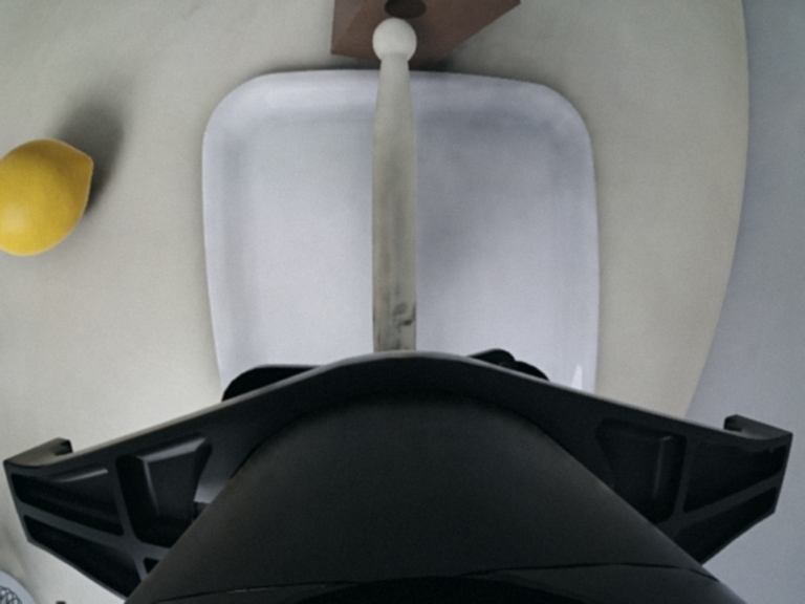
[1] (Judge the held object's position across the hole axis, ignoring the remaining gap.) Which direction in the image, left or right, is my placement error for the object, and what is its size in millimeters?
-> Left, 3.8 mm

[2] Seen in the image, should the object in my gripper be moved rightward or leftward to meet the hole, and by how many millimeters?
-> Rightward, 3.8 mm

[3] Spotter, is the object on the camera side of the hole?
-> Yes

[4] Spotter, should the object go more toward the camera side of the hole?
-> No
